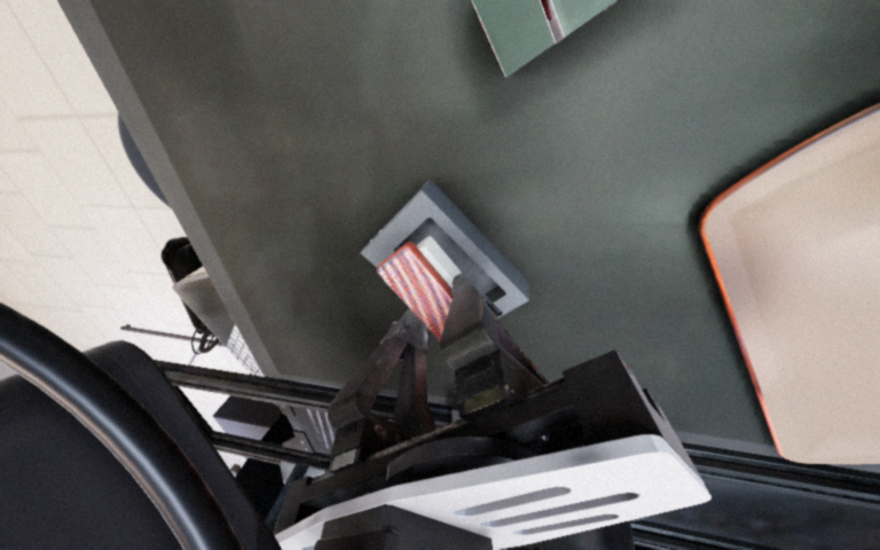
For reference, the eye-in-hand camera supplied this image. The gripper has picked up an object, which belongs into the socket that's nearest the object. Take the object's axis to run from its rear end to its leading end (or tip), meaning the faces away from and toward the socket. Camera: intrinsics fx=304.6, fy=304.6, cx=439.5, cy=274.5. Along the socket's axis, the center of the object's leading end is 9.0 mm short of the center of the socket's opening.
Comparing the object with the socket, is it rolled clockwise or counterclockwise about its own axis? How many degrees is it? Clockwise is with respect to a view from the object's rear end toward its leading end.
Clockwise, 4°

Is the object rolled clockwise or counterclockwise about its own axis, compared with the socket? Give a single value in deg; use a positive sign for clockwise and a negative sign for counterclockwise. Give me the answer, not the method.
4

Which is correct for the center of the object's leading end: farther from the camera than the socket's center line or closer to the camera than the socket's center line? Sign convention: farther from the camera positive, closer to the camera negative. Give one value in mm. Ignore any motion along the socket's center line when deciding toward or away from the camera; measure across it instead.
8

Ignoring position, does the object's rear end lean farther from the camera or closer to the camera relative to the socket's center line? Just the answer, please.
Closer

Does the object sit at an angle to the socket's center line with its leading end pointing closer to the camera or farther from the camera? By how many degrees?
Farther, 8°

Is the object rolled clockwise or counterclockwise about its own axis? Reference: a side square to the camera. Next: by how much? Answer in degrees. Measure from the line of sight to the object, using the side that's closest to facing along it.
Clockwise, 34°
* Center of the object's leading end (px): (445, 289)
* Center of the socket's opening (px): (450, 272)
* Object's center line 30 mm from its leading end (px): (437, 314)
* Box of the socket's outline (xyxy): [392, 216, 507, 318]
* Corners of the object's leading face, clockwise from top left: (391, 264), (430, 234), (498, 314), (458, 338)
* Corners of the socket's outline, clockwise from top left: (392, 250), (429, 216), (507, 294), (467, 318)
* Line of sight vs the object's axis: 29°
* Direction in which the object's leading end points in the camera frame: [0.17, -0.42, 0.89]
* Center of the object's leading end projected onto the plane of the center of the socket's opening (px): (448, 282)
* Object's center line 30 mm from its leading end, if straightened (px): (435, 320)
